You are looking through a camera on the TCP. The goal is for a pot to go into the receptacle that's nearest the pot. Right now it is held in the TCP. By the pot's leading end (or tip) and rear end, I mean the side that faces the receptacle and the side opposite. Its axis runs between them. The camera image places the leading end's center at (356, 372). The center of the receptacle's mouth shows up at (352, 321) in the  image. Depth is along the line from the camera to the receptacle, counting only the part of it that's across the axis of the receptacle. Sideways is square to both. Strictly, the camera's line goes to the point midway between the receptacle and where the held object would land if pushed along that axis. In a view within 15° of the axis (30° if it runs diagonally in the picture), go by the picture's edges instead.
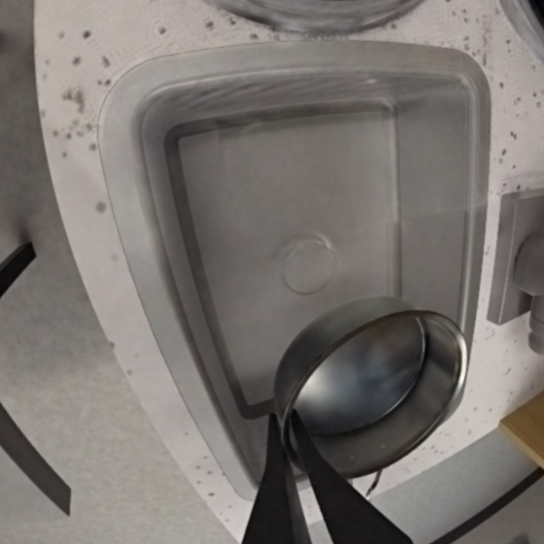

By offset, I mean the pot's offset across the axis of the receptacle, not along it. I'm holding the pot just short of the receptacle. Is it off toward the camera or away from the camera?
It's off away from the camera.
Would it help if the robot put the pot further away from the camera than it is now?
No
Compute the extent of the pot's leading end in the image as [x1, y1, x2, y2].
[273, 294, 424, 435]
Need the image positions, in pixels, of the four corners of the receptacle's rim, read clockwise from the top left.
(126, 95), (476, 74), (451, 411), (260, 496)
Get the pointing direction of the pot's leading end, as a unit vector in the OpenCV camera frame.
[-0.47, -0.37, 0.80]
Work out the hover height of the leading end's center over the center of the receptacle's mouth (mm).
17.6 mm
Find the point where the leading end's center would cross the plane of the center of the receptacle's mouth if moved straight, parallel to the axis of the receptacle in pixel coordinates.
(341, 353)
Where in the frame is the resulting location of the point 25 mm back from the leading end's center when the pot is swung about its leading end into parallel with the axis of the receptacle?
(381, 404)
